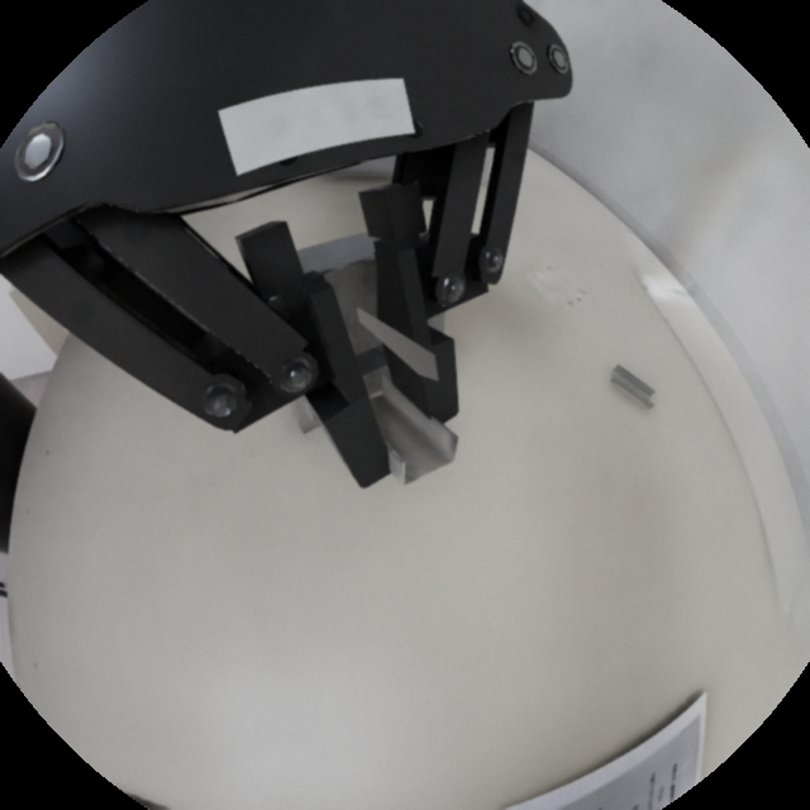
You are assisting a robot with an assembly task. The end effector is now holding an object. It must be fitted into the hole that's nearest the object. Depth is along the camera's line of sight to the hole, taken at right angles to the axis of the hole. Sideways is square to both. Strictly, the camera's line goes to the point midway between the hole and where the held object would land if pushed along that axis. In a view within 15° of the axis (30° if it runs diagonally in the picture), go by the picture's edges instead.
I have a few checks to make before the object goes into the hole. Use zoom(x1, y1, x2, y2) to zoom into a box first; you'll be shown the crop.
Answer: zoom(260, 280, 470, 490)
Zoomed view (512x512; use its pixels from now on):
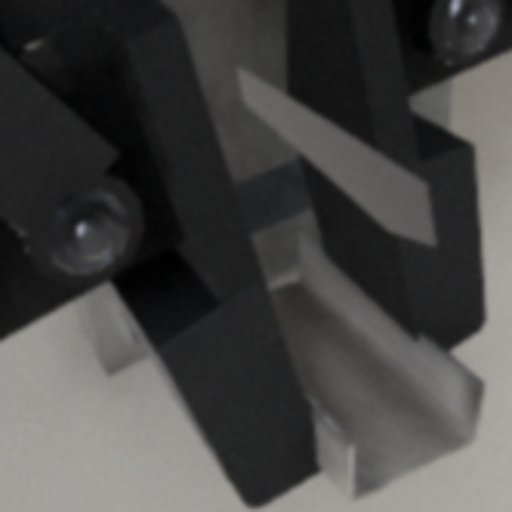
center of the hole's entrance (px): (264, 201)
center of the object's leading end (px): (248, 273)
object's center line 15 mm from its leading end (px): (329, 355)
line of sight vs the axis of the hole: 44.0°
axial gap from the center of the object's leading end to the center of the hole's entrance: 8.1 mm
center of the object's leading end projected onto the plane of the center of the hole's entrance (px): (211, 231)
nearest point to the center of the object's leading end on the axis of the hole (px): (304, 240)
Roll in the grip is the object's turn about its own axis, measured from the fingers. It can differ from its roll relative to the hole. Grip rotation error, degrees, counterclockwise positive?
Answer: -13.2°
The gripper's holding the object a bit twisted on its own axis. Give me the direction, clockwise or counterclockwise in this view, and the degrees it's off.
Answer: Clockwise, 13.2°
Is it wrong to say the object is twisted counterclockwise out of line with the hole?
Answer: Yes
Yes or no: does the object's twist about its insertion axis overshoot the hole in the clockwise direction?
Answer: Yes
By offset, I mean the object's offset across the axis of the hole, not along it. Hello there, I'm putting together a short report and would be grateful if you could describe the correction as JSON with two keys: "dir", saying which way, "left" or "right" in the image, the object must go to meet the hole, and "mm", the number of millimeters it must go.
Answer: {"dir": "right", "mm": 6.3}
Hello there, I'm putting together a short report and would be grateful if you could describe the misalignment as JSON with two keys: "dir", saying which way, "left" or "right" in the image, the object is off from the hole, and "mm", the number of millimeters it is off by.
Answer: {"dir": "left", "mm": 6.3}
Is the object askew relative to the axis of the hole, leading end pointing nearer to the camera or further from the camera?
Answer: further
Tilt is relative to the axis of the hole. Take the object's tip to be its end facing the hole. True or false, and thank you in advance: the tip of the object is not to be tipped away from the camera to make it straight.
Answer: True
